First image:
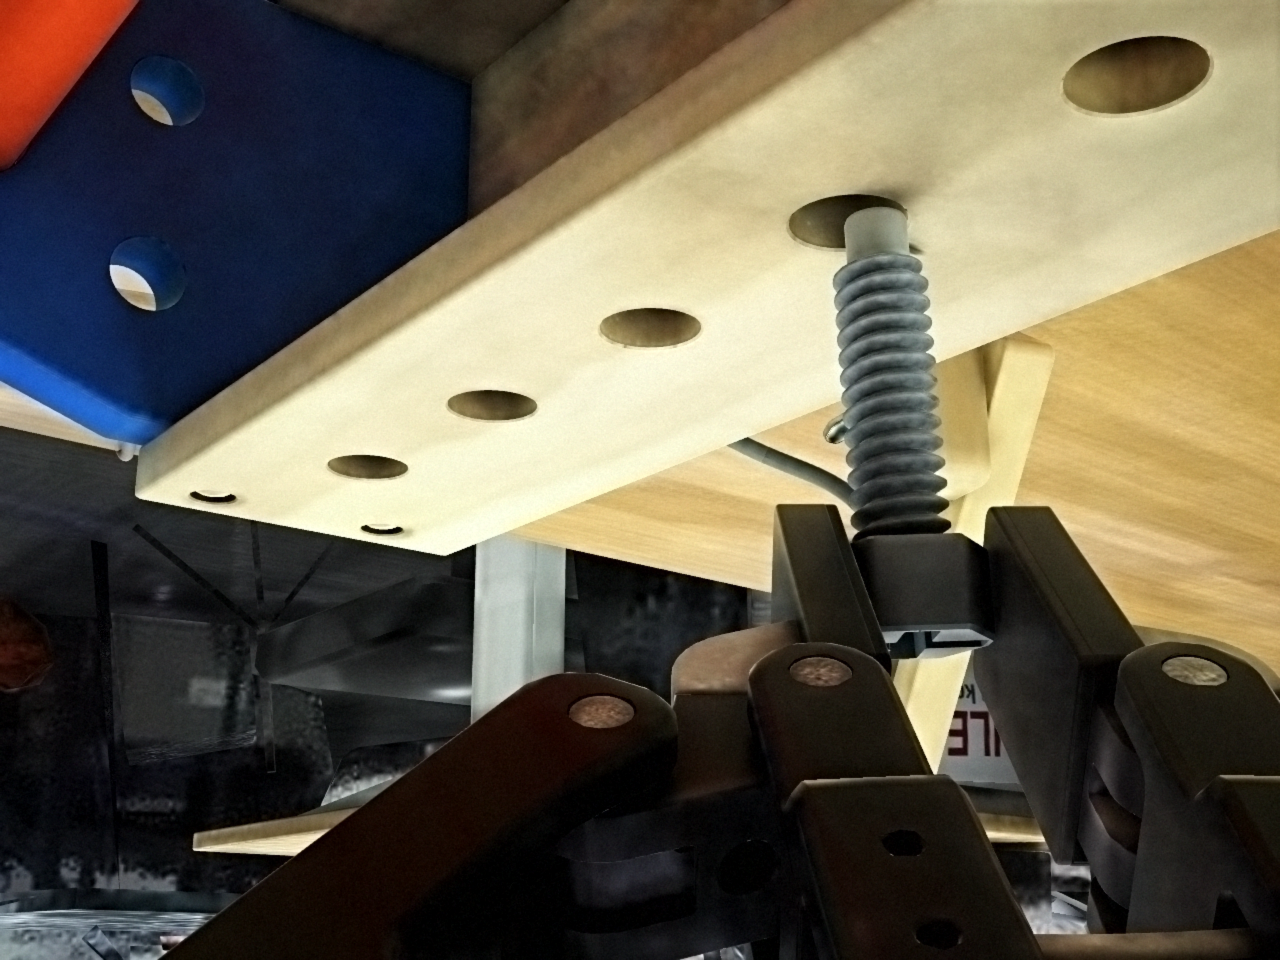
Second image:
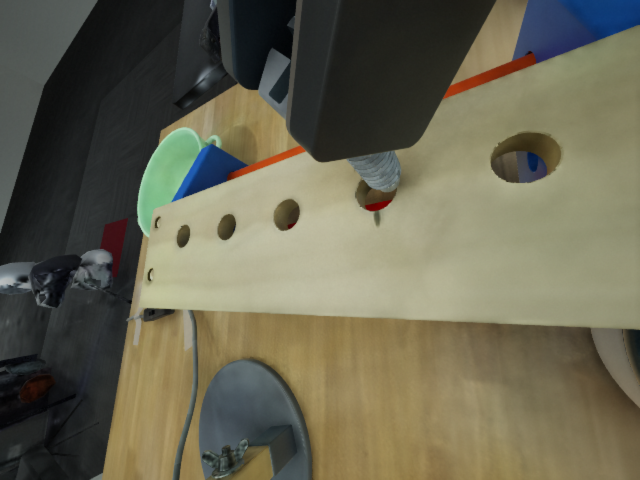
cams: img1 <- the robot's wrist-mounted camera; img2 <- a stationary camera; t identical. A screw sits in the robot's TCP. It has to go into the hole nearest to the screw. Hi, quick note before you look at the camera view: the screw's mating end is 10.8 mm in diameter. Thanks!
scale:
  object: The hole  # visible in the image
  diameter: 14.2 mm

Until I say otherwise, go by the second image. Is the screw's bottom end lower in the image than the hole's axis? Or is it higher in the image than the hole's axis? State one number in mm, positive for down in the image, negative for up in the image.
-1
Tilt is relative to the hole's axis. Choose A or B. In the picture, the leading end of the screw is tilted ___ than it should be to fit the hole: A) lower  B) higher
B
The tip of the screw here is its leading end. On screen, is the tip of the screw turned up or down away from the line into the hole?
up
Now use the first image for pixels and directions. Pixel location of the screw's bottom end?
(874, 218)
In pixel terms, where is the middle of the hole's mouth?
(848, 223)
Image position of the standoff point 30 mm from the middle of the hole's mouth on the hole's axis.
(859, 456)
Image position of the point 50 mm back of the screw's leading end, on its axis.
(909, 634)
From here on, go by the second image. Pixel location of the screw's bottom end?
(388, 182)
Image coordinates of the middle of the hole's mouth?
(375, 191)
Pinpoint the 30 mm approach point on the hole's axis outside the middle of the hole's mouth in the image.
(339, 147)
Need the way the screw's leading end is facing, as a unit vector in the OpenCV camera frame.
[0.49, 0.14, 0.86]
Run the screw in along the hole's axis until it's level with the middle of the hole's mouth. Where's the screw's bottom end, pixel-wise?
(390, 184)
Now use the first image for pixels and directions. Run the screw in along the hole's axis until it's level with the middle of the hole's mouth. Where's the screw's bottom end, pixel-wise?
(874, 204)
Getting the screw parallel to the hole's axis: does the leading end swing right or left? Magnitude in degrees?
right, 1 deg
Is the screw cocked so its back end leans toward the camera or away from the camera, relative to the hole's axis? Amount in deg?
away, 1 deg
